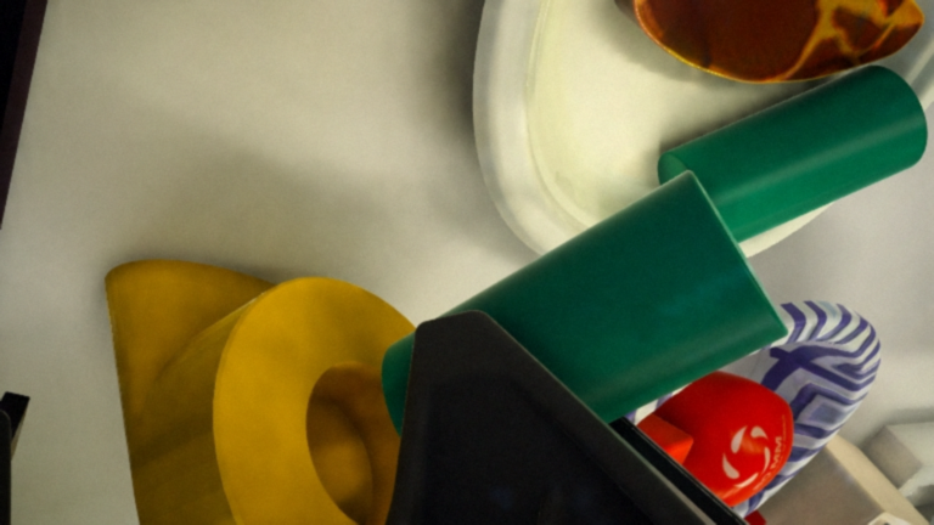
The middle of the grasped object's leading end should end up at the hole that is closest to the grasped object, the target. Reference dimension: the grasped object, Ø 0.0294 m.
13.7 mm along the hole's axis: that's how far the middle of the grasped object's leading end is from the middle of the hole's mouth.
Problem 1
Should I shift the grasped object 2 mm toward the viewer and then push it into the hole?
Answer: Not yet. Tilt the grasped object's tail end 4° toward the bottom of the picture and 10° toward the viewer, pivoting on its leading end. Then make that move, and push it straight in.
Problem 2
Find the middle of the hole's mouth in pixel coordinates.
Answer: [373, 442]
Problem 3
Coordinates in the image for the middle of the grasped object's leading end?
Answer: [432, 415]
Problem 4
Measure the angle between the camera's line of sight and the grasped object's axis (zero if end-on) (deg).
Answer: 64
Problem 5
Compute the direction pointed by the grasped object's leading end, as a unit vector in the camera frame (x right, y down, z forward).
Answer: [-0.81, 0.49, 0.32]
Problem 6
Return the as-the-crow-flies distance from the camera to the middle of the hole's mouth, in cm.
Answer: 14.8 cm
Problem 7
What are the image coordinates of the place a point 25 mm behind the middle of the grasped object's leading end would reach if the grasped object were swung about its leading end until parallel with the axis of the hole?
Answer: [546, 365]
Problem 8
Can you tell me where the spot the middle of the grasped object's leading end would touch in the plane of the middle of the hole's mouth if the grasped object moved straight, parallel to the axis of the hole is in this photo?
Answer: [377, 439]
